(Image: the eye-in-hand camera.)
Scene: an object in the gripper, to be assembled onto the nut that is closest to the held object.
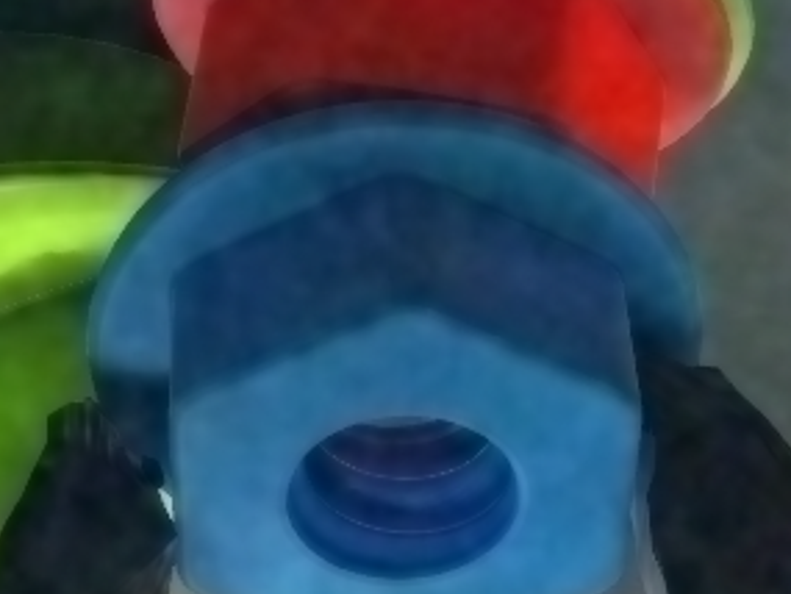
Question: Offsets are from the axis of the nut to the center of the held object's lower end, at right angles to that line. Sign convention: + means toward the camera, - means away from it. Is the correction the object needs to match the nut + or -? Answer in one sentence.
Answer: The correction is +.
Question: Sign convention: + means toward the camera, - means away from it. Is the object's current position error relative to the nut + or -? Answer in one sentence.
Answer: The error is -.
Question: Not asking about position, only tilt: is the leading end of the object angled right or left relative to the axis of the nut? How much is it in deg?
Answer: left, 8°
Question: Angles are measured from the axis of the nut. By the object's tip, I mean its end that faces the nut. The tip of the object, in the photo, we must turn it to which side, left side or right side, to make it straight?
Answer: right
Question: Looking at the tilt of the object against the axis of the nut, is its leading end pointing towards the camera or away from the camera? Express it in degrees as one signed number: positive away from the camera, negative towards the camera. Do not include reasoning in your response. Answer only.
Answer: 24
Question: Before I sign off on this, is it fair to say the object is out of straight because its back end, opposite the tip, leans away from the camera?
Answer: No
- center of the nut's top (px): (409, 203)
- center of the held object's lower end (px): (393, 333)
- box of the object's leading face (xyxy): [90, 90, 699, 541]
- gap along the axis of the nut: 7.0 mm
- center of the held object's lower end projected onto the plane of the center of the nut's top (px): (410, 225)
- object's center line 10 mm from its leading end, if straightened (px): (367, 497)
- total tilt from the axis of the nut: 25°
